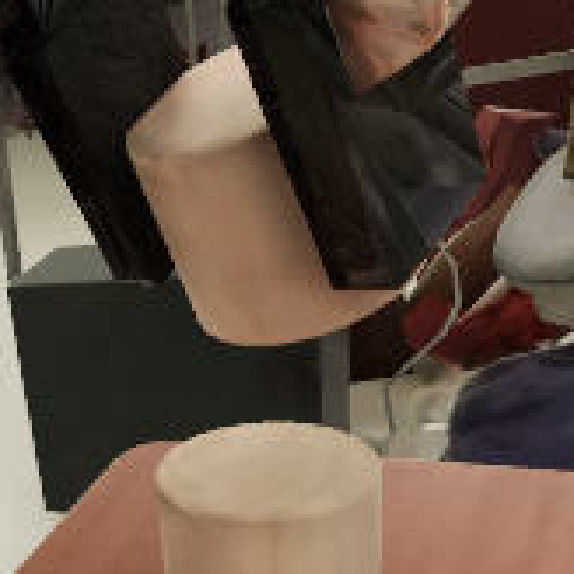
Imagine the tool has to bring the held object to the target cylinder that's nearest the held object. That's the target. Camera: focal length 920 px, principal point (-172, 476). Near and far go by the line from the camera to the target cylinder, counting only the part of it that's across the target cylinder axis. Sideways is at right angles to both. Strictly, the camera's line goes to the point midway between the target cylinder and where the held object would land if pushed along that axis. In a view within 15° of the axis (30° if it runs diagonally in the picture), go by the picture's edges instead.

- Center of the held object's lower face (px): (306, 277)
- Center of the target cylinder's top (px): (263, 465)
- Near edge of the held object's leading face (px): (319, 338)
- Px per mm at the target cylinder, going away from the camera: 3.4
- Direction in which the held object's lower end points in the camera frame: [0.54, 0.69, 0.48]
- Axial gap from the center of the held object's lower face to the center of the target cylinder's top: 0.0233 m
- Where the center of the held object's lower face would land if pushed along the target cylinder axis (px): (311, 430)
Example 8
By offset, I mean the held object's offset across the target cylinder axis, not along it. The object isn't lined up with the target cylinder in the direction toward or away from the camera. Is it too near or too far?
Too far
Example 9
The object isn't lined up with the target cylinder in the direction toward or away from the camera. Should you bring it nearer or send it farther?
Nearer
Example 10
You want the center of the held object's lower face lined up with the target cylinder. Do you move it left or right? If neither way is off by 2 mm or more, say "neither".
Left
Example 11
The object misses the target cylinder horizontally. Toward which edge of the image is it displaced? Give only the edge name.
right
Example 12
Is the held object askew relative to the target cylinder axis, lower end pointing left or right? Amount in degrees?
14° right
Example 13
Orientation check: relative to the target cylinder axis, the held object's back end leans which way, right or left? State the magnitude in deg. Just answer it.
14° left
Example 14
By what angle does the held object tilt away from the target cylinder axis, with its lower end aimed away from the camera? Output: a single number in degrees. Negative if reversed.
15
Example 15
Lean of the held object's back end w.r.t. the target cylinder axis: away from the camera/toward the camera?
Toward
